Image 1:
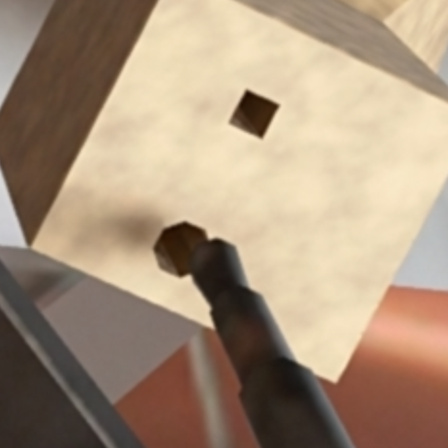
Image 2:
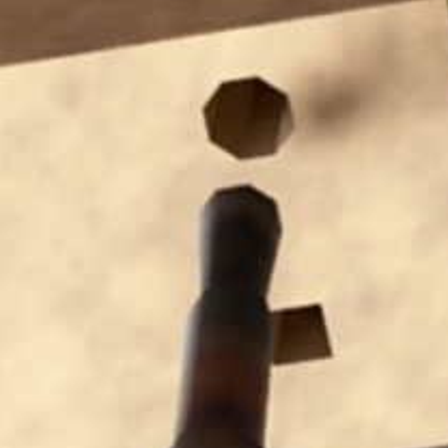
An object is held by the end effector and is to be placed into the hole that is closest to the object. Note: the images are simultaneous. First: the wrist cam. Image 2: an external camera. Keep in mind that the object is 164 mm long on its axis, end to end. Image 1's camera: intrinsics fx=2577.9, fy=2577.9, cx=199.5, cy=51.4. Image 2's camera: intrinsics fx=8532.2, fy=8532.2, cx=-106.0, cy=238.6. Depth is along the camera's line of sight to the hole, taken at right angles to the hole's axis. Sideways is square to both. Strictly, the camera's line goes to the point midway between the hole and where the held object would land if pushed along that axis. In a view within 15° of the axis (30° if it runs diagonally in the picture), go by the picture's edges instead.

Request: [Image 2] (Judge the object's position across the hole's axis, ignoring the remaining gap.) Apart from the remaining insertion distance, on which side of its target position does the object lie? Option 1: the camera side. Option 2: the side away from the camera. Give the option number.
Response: 2
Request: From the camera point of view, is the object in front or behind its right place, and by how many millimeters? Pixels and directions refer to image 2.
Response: Behind, 3.0 mm
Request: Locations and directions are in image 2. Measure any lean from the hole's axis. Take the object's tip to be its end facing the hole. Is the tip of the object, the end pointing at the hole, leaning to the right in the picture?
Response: No
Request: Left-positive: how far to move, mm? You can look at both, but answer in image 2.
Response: 0.8 mm
